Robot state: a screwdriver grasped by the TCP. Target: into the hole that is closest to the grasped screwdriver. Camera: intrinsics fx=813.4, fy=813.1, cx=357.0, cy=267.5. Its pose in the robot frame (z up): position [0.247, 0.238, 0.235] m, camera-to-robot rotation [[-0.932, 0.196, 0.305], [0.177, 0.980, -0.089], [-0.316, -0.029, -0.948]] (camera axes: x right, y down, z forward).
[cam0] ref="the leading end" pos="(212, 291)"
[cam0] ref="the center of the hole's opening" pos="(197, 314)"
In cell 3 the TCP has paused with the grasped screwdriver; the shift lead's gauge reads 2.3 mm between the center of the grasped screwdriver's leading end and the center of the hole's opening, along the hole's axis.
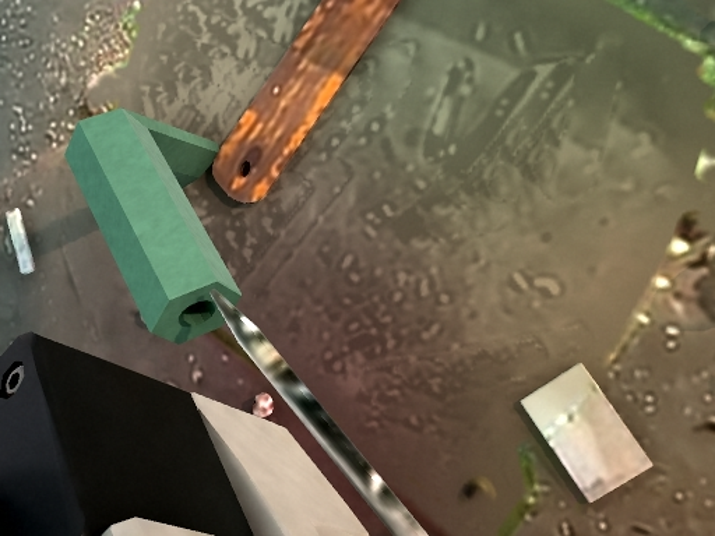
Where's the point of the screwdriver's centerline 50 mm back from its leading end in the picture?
(352, 463)
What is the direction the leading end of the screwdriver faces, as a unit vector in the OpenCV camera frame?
[-0.63, -0.69, 0.36]
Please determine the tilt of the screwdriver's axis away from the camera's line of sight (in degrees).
64 degrees
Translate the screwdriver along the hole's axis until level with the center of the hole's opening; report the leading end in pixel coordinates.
(208, 283)
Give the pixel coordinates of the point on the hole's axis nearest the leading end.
(201, 321)
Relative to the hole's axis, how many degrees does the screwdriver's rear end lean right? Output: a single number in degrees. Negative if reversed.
9
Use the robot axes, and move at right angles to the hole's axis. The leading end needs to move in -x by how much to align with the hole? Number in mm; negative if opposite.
-7
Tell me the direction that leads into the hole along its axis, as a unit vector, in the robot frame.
[0.46, -0.84, -0.28]
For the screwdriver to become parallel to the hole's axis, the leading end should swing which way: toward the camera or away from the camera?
away
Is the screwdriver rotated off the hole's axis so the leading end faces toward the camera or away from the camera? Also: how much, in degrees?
toward, 5 degrees
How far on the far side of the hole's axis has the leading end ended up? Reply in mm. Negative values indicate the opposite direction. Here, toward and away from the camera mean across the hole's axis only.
-10
